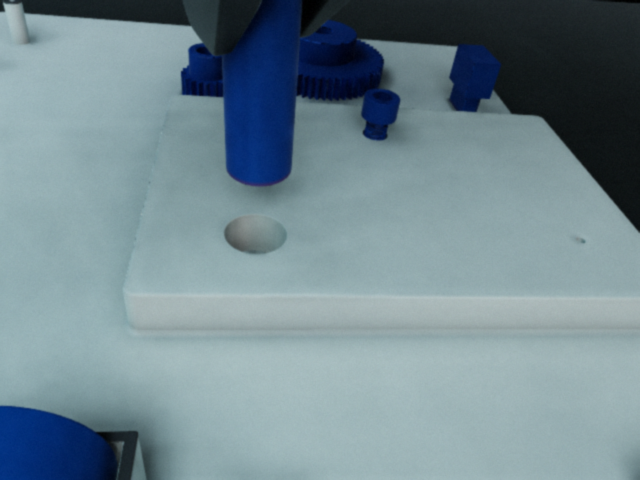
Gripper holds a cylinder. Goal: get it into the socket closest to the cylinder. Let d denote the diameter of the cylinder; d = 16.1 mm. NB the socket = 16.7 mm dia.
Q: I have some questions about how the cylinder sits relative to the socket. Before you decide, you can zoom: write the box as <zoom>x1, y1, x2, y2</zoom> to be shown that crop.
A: <zoom>0, 0, 390, 390</zoom>
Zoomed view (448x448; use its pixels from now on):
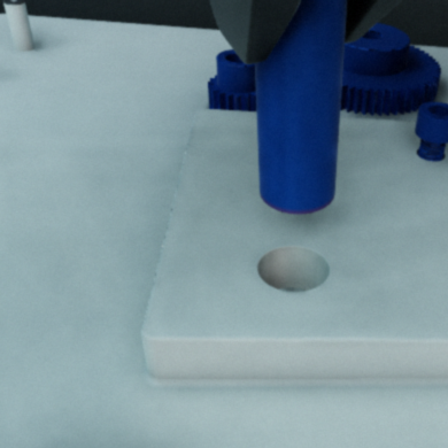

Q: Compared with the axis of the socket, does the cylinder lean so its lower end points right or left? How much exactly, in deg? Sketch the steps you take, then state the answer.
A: Lower end at (297,192)
30 mm back along its center line: (299,59)
If it were straight, that would be at (303,55)
The difference has a component of 4.3 px left
At about 5.47 px/mm, that's 4.3 / 5.47 = 0.8 mm
Its tail end leans asin(0.8 / 30) = 2° that way, so its lower end points right
Answer: right, 2 degrees

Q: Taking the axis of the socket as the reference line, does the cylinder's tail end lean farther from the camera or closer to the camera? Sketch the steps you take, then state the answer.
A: Lower end at (297,192)
30 mm back along its center line: (299,59)
If it were straight, that would be at (303,55)
The difference has a component of 3.5 px closer to the camera
At about 2.07 px/mm, that's 3.5 / 2.07 = 1.7 mm
Its tail end leans asin(1.7 / 30) = 3° that way, so its lower end points farther from the camera
Answer: closer

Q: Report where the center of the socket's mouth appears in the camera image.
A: (293,267)

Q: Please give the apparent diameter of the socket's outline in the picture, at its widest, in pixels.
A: 71 px

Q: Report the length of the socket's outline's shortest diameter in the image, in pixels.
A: 45 px

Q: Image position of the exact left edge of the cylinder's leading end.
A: (259,191)

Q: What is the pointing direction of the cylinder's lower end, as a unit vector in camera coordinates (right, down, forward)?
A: [-0.09, 0.73, 0.68]

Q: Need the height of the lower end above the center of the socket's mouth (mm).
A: 21.2 mm

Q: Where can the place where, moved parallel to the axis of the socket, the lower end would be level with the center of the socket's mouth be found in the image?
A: (294,268)
